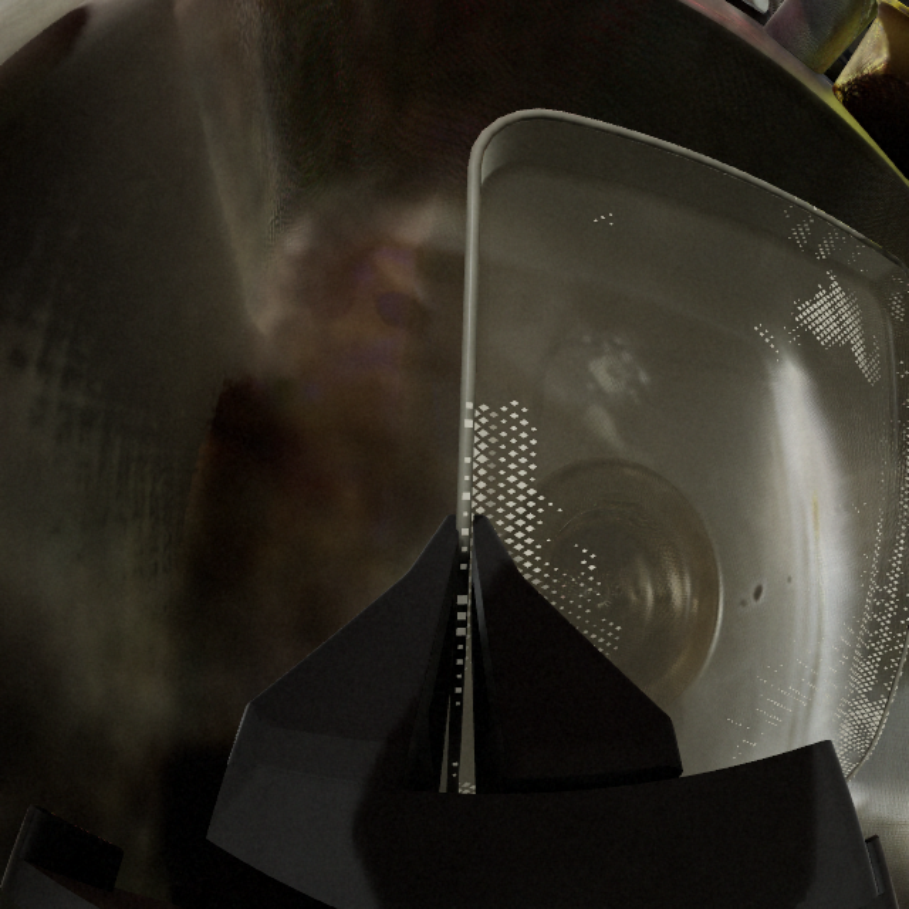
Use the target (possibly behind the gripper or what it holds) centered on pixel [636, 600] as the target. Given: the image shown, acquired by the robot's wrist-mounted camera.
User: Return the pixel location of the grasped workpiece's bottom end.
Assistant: [755, 556]
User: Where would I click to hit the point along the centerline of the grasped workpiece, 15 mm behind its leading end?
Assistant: [783, 565]
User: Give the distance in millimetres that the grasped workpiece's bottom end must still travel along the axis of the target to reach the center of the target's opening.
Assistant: 49.5 mm
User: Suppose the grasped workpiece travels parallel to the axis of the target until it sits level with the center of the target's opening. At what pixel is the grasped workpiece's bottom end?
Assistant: [672, 570]
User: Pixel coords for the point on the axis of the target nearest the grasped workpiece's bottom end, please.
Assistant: [719, 594]
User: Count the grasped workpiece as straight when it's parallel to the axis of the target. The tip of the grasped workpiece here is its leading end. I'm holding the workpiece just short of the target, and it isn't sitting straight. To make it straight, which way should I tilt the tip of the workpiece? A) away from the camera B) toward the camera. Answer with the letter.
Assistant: B
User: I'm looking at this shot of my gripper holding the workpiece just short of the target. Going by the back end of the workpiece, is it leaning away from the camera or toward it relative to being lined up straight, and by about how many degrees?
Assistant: Toward the camera, 5°
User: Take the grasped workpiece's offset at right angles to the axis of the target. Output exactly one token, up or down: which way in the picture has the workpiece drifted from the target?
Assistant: up
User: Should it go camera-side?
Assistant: Yes.
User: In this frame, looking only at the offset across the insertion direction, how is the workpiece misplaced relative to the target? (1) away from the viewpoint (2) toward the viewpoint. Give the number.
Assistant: 1
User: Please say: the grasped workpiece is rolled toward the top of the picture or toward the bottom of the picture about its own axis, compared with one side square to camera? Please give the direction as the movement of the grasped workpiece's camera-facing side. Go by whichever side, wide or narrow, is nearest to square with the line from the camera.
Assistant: Down
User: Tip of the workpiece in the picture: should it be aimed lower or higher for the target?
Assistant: lower
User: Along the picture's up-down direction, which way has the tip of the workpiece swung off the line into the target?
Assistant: Upward
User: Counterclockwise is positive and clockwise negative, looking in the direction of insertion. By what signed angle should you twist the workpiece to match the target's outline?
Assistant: -6°
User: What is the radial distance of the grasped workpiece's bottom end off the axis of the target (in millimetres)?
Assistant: 24.2
